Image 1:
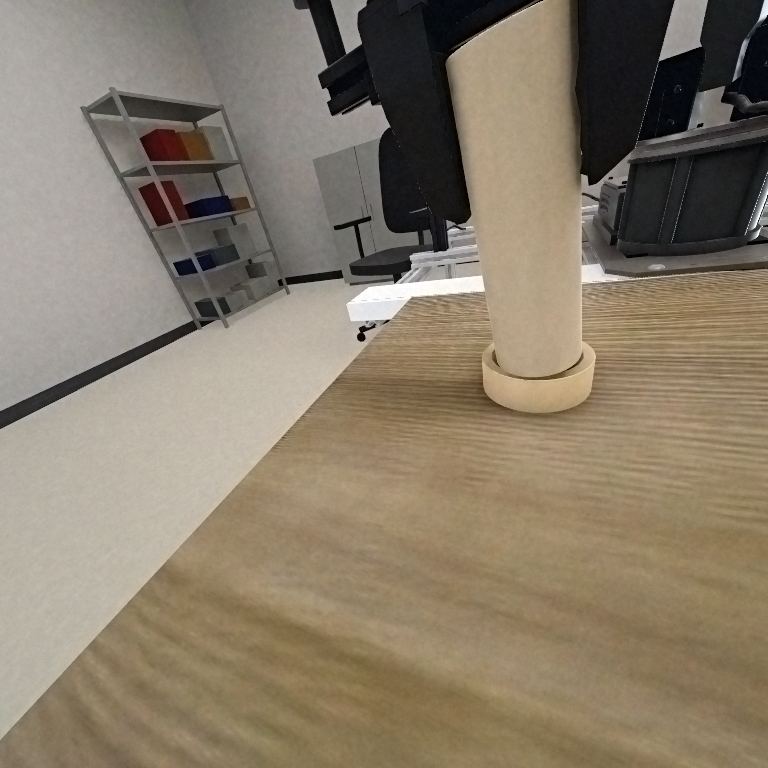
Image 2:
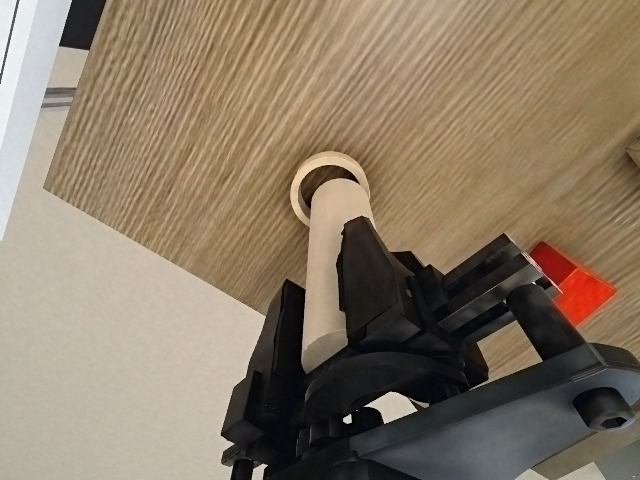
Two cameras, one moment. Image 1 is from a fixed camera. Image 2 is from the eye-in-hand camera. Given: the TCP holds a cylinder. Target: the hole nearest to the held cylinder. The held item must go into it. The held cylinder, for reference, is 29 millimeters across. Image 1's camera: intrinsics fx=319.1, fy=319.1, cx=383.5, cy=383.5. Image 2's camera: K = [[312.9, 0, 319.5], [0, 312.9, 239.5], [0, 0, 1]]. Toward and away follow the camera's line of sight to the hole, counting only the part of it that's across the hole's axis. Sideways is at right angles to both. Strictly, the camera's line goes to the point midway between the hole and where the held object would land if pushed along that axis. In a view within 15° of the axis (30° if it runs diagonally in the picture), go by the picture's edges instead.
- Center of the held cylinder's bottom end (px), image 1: x=536, y=354
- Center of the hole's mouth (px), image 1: x=535, y=353
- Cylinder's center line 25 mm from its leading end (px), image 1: x=531, y=293
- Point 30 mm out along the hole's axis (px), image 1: x=538, y=278
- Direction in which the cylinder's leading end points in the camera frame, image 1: [0.33, 0.77, 0.54]
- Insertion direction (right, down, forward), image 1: [0.20, 0.84, 0.50]
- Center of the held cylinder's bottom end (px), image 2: x=339, y=204
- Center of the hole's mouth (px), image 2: x=329, y=197
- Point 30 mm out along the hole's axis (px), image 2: x=328, y=219
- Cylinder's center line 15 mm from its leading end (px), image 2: x=341, y=220
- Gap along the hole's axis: 2.9 mm
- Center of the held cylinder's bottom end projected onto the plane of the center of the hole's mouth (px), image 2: x=339, y=202
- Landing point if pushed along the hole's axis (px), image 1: x=536, y=360
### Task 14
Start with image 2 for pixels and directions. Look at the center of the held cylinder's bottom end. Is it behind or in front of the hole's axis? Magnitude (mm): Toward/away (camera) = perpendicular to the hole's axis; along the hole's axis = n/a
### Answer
Behind, 3.1 mm
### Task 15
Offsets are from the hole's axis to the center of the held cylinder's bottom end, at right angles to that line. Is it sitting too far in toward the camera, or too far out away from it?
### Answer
Too far out away from it
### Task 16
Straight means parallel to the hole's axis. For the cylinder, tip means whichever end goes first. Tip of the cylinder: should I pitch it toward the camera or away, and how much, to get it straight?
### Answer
Away, 8.7°
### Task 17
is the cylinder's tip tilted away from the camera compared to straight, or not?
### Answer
no
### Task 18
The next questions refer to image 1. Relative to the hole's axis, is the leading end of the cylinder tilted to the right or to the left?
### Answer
Right
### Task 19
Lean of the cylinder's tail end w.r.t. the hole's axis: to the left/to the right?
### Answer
Left
